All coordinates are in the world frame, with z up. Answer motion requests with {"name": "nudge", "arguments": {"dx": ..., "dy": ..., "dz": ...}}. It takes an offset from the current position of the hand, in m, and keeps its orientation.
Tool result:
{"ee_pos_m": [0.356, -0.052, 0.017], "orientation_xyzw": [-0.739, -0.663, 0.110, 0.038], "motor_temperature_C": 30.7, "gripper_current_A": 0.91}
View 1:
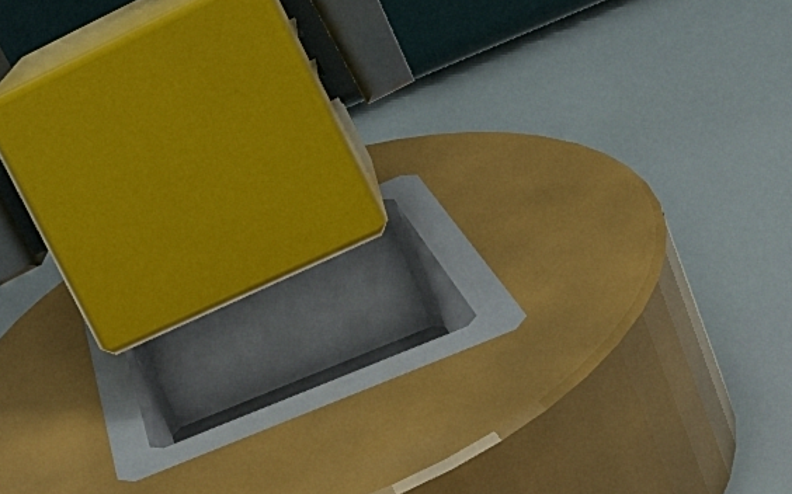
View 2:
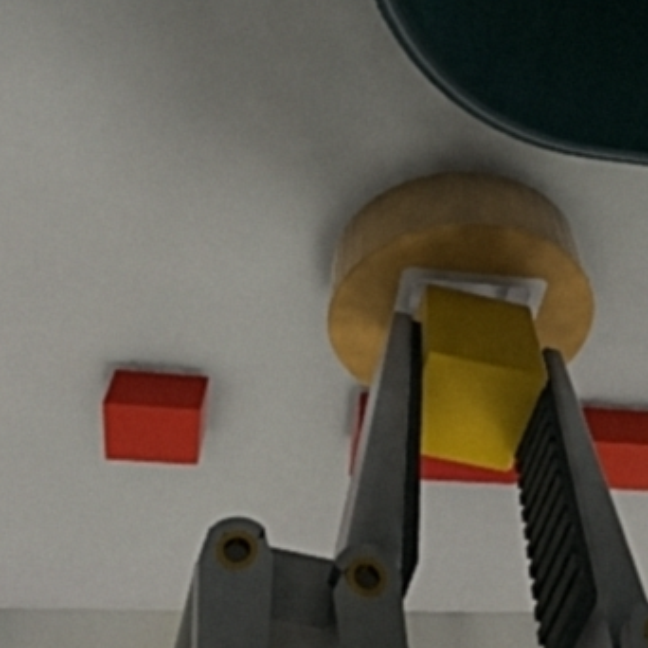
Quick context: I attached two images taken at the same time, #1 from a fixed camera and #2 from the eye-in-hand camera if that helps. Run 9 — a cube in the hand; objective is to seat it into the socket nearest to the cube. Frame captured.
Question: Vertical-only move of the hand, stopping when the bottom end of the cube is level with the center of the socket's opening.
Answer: {"name": "nudge", "arguments": {"dx": 0.000, "dy": 0.000, "dz": -0.006}}
